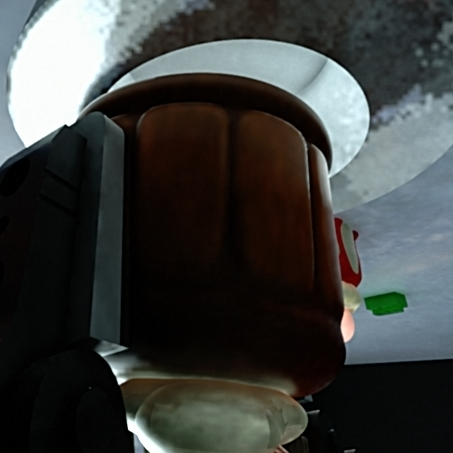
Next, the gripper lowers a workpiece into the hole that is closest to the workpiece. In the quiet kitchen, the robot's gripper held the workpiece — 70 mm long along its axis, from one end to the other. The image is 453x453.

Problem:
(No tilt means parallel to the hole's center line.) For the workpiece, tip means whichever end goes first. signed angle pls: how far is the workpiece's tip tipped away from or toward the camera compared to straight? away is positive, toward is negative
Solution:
-1.7°

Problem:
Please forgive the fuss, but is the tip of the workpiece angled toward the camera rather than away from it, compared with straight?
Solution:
Yes

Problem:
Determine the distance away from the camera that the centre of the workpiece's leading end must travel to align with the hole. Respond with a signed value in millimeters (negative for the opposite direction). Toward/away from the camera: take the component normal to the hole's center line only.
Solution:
-2

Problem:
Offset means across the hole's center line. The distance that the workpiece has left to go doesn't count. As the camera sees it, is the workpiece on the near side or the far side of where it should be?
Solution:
the far side

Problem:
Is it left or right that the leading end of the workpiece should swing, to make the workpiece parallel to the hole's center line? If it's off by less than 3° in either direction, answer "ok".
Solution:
ok

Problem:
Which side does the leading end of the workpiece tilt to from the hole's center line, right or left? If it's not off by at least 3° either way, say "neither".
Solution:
neither
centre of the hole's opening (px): [228, 144]
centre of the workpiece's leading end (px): [199, 156]
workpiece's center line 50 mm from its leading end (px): [189, 403]
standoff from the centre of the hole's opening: 2 mm
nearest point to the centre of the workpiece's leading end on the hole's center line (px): [228, 151]
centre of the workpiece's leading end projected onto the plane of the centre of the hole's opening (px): [199, 149]
